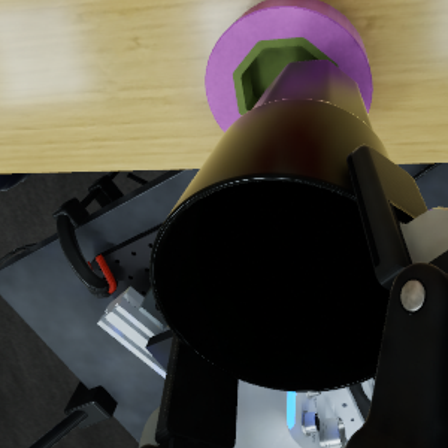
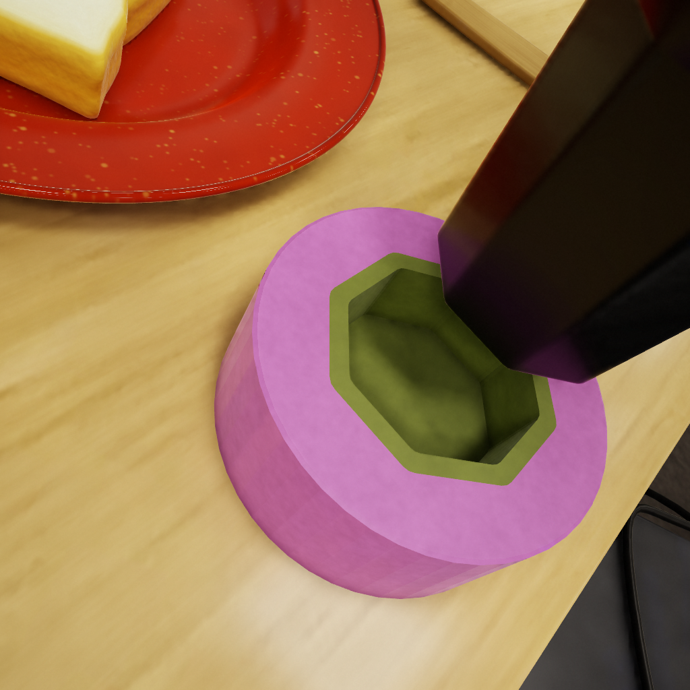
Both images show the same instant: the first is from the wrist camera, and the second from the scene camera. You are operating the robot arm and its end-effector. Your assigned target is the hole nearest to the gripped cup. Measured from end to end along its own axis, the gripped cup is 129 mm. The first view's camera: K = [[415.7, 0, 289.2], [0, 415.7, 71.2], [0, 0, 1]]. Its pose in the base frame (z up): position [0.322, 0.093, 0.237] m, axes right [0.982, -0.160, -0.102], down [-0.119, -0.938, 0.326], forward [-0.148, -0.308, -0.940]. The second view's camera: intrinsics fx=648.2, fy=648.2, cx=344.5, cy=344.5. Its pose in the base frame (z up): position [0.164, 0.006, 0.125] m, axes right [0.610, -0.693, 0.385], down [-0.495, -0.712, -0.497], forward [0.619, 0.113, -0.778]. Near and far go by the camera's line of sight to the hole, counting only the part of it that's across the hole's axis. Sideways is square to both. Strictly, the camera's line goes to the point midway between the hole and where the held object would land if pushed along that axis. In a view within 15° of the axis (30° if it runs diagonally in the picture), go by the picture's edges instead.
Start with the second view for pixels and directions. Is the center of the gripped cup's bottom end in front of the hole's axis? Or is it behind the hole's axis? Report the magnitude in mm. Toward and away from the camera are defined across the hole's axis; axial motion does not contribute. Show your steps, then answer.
The second view: leading end at [526, 291], hole at [445, 360]
The first view: leading end at [313, 102], hole at [287, 90]
Let g be the gap along the axis, d the offset away from the second view's camera, and s the offset downward in the second view
s ≈ 1.2 mm
In the second view it looks 26.4 mm out along the axis: 0.69 g + 0.72 d = 26.4
In the first view it looks 15.9 mm across the axis (right is positive): 0.92 d + 0.4 s = 15.9
Solving: g = 20.8 mm, d = 16.8 mm
So: behind, 16.8 mm
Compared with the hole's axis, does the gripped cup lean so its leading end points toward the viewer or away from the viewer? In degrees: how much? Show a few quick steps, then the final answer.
If it were straight, the gripped cup would be seen about 53° from end-on
It's seen about 52° from end-on
Its rear end leans 53 - 52 = 1° toward the viewer, so its leading end points away from the viewer
So: away, 1 degree
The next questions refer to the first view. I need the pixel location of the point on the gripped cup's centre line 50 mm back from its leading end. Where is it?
[306, 147]
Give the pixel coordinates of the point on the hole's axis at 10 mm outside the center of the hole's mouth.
[285, 96]
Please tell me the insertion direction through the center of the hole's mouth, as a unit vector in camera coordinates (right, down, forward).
[0.10, -0.33, 0.94]
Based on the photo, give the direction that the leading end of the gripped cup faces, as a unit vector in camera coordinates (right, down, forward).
[0.11, -0.33, 0.94]
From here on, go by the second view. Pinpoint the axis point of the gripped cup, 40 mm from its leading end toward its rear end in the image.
[645, 181]
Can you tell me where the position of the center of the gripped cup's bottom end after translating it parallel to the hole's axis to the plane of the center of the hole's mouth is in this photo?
[481, 332]
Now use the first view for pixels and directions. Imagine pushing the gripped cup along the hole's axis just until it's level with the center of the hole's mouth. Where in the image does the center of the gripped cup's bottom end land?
[314, 89]
